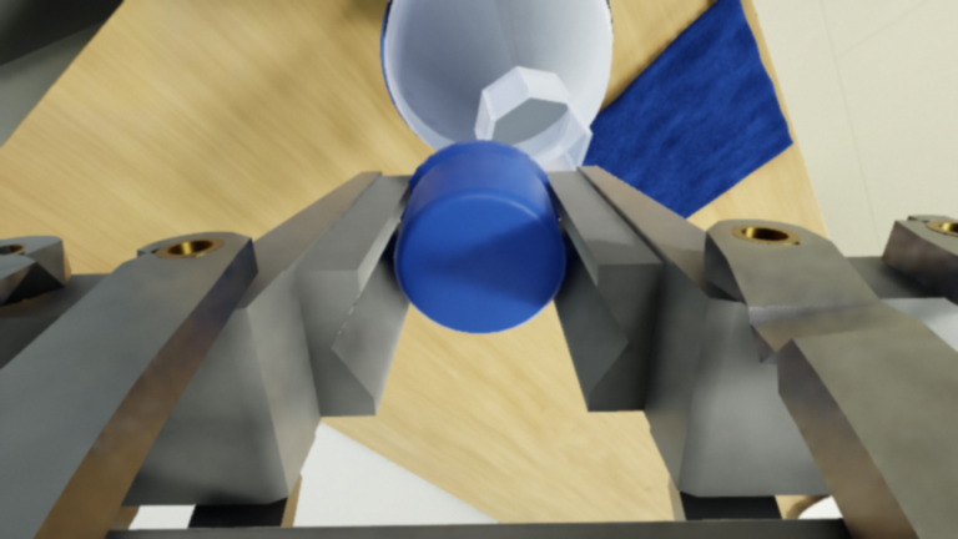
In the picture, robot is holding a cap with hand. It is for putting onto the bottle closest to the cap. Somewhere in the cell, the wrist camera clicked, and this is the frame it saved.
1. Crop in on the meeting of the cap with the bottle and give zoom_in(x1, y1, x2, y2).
zoom_in(220, 0, 650, 430)
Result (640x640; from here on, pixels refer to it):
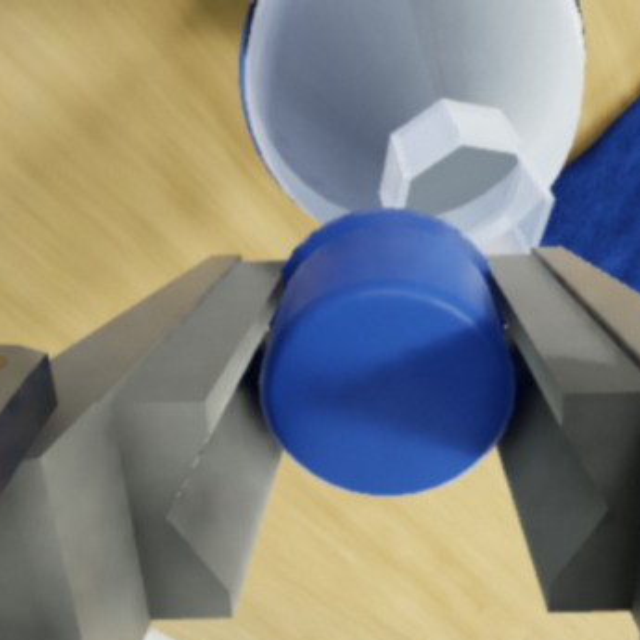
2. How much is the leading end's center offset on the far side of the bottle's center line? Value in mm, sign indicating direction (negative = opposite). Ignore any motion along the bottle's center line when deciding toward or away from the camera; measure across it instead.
0.5
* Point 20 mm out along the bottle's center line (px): (496, 275)
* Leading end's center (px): (387, 322)
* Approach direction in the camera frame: [-0.09, -0.62, 0.78]
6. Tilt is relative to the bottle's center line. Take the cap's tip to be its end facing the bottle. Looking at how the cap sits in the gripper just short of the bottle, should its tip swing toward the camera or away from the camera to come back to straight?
Its tip should swing 8° toward the camera.
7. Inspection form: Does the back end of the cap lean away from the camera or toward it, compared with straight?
The back end leans 8° toward the camera.
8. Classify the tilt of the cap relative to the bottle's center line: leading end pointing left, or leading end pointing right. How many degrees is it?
Right, 3°
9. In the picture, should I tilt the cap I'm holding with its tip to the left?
Yes
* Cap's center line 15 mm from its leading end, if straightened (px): (398, 384)
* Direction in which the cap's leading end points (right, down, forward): [0.00, -0.52, 0.85]
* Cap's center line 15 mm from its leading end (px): (387, 372)
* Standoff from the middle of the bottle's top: 22.4 mm
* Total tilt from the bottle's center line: 9°
